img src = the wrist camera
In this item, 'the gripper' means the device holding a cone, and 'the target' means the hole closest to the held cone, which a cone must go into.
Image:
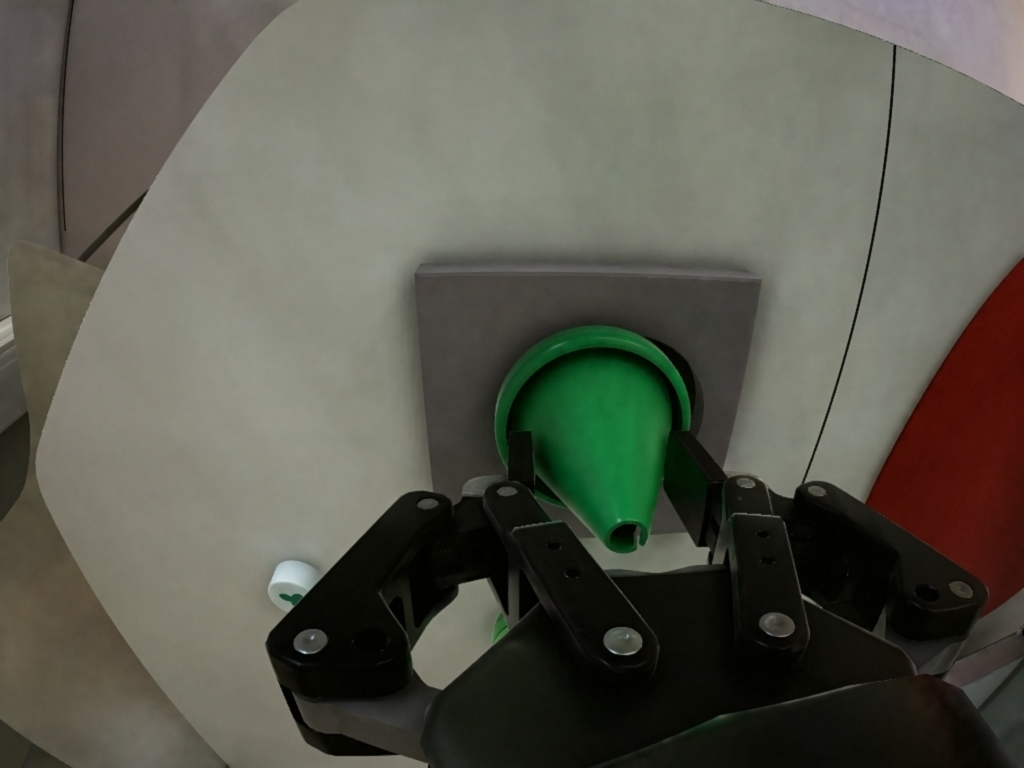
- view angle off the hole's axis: 33 degrees
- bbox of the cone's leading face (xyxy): [495, 325, 683, 496]
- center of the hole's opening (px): (615, 421)
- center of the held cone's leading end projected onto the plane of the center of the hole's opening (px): (589, 408)
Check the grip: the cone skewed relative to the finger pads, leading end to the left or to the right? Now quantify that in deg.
0 degrees
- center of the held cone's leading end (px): (591, 417)
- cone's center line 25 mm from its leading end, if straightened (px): (602, 457)
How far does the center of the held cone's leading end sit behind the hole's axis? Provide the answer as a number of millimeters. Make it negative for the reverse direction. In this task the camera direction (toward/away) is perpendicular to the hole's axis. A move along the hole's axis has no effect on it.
-9
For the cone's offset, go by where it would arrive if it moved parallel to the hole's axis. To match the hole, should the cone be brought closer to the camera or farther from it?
Farther
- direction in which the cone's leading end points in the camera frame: [0.00, -0.39, 0.92]
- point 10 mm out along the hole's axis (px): (620, 435)
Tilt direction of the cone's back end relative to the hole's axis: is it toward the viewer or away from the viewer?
toward
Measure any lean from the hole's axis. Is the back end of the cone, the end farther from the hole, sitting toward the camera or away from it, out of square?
Toward the camera
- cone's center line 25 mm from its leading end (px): (602, 452)
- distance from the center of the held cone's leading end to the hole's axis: 12 mm
